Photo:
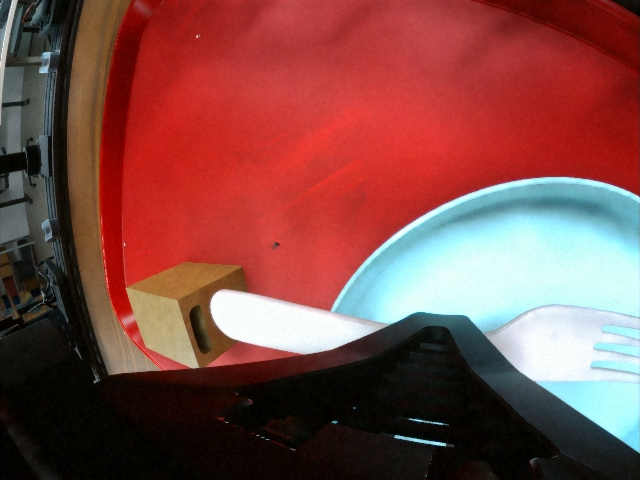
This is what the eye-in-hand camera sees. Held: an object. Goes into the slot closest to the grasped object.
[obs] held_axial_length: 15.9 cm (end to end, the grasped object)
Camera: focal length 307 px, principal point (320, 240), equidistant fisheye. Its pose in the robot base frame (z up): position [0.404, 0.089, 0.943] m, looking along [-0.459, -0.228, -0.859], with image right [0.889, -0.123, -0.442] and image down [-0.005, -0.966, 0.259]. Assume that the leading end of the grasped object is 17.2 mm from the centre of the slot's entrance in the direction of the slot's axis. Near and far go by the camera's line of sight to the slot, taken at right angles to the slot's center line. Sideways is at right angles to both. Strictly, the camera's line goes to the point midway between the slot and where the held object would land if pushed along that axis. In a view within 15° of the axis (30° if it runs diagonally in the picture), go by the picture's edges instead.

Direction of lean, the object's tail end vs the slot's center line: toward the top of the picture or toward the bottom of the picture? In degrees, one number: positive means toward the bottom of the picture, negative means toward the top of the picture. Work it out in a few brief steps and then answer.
Leading end at (213, 311)
50 mm back along its center line: (318, 331)
If it were straight, that would be at (319, 330)
The difference has a component of 1.2 px toward the bottom of the picture
At about 3.0 px/mm, that's 1.2 / 3.0 = 0.4 mm
Its tail end leans asin(0.4 / 50) = 0° that way
Answer: 0
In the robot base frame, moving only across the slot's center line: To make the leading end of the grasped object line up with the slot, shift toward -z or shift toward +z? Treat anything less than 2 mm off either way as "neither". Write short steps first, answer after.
Move toward the bottom of the picture ≈ 10.0 mm, along [0.00, -0.80, 0.60]
Move away from the viewer ≈ 10.6 mm, along [0.00, -0.60, -0.80]
z: 10.0 × 0.6 + 10.6 × -0.8 = -2.5 mm
Answer: -z
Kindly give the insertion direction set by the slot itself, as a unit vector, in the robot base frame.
[-1.00, 0.00, 0.00]
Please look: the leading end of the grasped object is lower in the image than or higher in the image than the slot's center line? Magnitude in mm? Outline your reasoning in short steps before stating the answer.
Leading end at (213, 311), slot at (200, 331)
Gap along the axis ≈ 17.2 mm
Pushed straight in, it lands at (188, 306)
Its miss has a component of 21.1 px toward the top of the picture
Scale that way ≈ 2.11 px/mm
Offset = 21.1 / 2.11 = 10.0 mm
Answer: 10.0 mm higher
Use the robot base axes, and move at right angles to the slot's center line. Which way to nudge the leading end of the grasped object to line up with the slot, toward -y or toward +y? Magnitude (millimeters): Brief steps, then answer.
Move toward the bottom of the picture ≈ 10.0 mm, along [0.00, -0.80, 0.60]
Move away from the viewer ≈ 10.6 mm, along [0.00, -0.60, -0.80]
y: 10.0 × -0.8 + 10.6 × -0.6 = -14.4 mm
Answer: 14.4 mm -y
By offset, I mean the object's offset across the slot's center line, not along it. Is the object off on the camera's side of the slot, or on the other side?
the camera's side
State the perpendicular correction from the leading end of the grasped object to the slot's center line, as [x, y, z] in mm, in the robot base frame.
[0.0, -14.4, -2.4]
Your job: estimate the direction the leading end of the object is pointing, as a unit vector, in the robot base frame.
[-1.00, 0.00, -0.01]
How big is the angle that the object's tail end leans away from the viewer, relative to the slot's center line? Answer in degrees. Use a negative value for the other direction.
-1
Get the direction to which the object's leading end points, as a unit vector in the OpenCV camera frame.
[-0.88, 0.00, 0.47]
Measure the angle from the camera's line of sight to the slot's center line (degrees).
42
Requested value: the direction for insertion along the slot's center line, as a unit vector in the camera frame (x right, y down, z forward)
[-0.89, 0.01, 0.46]
